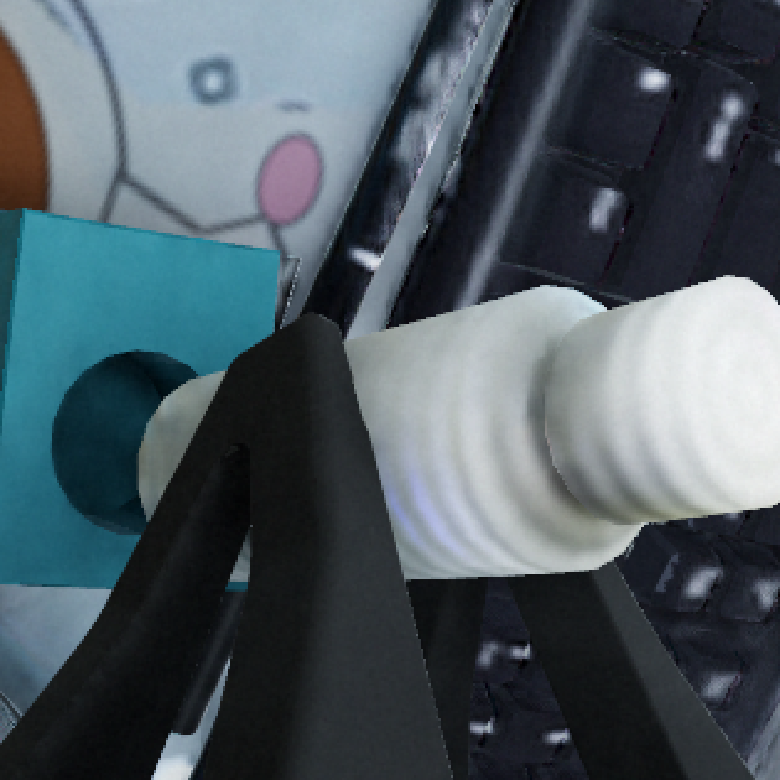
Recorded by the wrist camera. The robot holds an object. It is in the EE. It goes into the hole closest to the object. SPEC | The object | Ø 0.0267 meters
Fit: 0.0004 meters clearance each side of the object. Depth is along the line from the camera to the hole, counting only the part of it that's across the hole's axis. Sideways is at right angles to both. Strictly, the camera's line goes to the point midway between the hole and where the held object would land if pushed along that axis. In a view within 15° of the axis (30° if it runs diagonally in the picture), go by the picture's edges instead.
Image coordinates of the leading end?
x=223, y=477
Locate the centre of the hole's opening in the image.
x=140, y=443
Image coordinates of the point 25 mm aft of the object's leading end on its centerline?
x=343, y=463
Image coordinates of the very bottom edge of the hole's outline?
x=119, y=534
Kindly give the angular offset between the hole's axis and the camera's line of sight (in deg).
24.4
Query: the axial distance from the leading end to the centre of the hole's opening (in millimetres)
26
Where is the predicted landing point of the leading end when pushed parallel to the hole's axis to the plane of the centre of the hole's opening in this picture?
x=141, y=457
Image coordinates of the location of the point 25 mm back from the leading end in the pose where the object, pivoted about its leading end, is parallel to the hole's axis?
x=329, y=501
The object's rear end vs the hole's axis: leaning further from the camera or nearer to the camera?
further
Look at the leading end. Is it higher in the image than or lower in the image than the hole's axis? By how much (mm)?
2 mm lower
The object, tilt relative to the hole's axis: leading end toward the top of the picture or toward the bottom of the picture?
down
